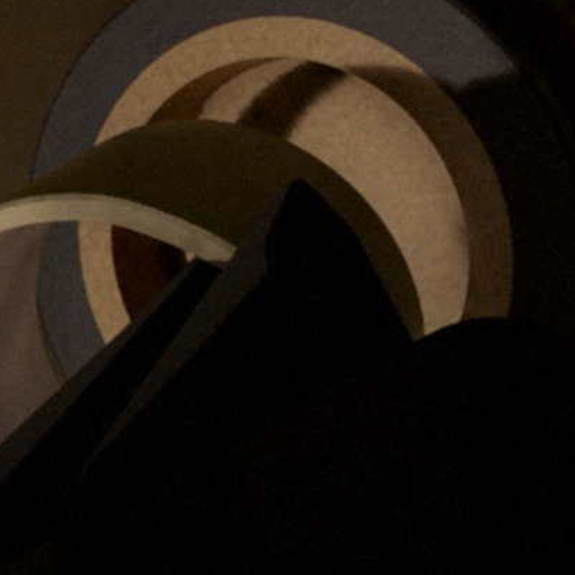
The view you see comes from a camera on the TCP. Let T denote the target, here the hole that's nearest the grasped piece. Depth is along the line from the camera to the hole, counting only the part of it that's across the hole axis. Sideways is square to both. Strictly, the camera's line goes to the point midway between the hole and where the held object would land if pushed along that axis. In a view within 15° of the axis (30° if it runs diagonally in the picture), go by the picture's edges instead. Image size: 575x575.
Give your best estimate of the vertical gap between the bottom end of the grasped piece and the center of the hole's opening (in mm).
33.7
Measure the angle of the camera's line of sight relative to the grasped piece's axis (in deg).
33
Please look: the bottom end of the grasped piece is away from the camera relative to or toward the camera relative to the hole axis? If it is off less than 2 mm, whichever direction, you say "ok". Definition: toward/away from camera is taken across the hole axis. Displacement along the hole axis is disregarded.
Away
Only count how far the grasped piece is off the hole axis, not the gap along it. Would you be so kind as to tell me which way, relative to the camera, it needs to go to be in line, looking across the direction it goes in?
Toward the camera
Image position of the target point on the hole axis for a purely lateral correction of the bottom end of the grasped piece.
[215, 282]
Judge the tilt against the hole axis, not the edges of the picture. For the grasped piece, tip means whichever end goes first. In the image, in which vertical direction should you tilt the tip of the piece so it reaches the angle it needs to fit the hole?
Down
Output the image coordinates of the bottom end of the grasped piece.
[211, 326]
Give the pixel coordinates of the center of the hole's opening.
[276, 247]
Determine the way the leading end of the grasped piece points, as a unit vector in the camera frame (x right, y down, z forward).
[0.26, -0.19, 0.95]
